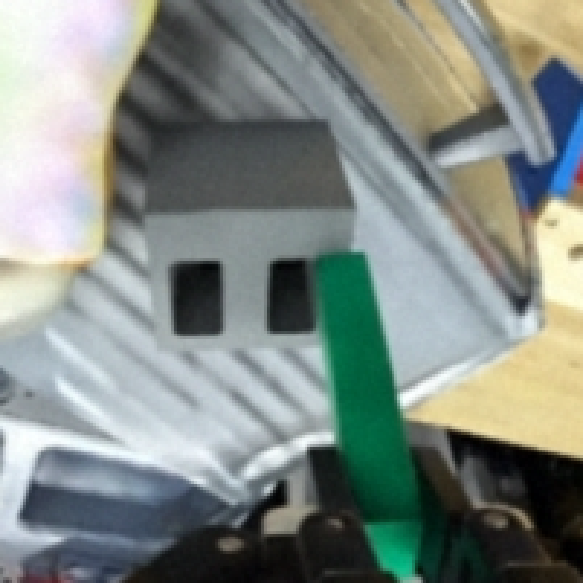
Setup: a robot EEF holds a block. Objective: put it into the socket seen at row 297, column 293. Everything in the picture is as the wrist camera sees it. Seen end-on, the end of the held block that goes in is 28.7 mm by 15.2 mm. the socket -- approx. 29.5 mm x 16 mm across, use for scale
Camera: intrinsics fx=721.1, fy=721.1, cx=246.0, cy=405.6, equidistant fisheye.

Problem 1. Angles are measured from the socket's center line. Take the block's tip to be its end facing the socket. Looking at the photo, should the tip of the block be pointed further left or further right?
It should be pointed further left.

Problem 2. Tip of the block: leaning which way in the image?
Right

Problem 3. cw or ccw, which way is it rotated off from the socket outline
ccw

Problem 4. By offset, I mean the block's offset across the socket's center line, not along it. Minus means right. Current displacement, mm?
-14.7 mm

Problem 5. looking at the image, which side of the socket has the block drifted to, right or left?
right
